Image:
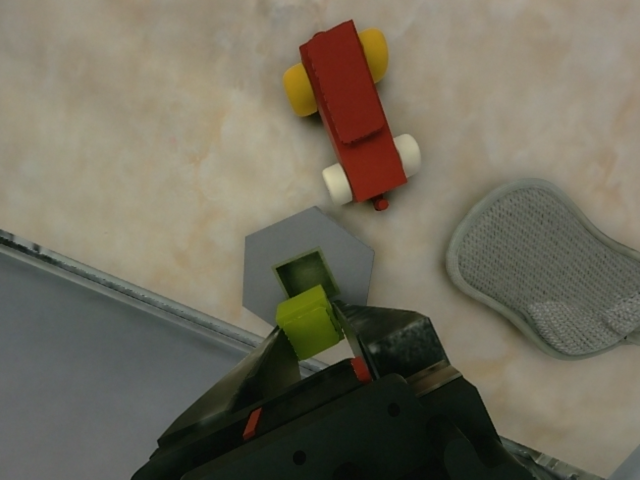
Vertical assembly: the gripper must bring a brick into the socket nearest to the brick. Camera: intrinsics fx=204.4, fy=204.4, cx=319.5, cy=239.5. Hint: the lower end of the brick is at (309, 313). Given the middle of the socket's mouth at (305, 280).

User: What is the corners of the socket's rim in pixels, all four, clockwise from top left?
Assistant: (275, 268), (317, 250), (336, 291), (294, 308)
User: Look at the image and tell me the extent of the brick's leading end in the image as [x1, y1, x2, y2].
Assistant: [277, 283, 338, 342]
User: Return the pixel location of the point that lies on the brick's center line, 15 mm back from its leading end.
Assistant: (311, 326)
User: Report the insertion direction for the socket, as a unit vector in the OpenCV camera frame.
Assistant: [0.04, -0.18, 0.98]
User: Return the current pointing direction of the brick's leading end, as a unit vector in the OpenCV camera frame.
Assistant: [-0.13, -0.16, 0.98]
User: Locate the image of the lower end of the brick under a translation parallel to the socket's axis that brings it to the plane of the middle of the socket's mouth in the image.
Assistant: (309, 309)
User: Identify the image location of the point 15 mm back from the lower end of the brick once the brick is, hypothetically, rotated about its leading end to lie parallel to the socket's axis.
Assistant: (306, 326)
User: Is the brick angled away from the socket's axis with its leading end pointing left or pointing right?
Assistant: left
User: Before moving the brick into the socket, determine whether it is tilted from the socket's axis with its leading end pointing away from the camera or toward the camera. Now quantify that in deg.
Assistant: 3° away
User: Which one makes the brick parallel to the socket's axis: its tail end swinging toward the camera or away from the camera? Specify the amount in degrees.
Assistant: 3° away
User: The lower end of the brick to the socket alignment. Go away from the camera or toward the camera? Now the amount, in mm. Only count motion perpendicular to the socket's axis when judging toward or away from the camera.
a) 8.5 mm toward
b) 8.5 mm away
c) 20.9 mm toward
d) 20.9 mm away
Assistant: c
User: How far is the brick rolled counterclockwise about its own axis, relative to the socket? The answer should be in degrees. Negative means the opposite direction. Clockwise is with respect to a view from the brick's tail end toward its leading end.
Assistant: 1
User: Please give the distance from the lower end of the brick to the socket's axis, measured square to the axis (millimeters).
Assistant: 22.2
